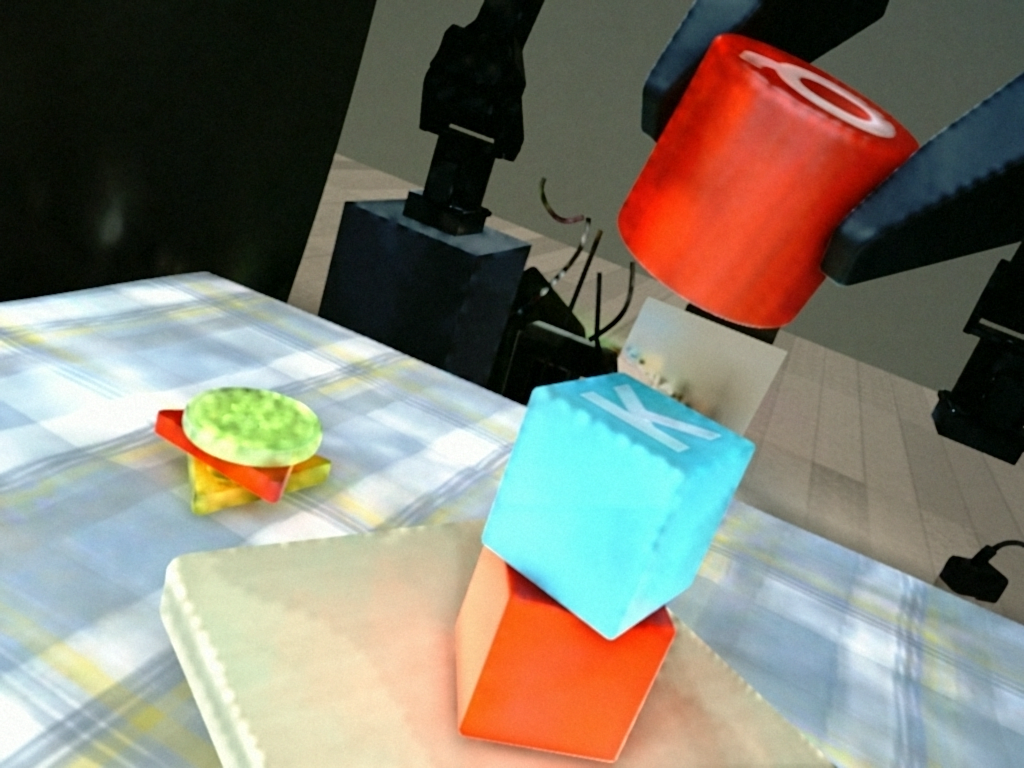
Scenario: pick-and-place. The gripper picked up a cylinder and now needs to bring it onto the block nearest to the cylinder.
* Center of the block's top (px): [649, 416]
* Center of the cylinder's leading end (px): [705, 264]
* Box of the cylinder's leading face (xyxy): [615, 205, 794, 330]
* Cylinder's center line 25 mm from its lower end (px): [804, 113]
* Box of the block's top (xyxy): [530, 369, 760, 477]
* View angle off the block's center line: 71°
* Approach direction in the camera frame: [-0.30, 0.89, 0.35]
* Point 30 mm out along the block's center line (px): [719, 244]
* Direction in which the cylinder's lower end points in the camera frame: [-0.39, 0.71, 0.58]
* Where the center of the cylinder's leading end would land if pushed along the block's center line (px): [642, 419]
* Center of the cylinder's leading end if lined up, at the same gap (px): [711, 263]
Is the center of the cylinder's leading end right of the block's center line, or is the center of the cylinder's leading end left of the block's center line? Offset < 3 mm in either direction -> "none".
none
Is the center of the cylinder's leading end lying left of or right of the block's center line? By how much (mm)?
Left, 0.8 mm
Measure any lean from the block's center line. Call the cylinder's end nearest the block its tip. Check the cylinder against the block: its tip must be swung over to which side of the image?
Right
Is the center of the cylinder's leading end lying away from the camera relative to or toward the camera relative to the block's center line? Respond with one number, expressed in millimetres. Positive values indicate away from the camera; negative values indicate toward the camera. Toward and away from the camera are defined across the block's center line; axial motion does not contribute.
-3.0
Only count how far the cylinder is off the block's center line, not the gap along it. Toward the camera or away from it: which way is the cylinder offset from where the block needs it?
Toward
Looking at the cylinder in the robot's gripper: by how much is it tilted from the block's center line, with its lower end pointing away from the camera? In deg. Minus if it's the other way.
14
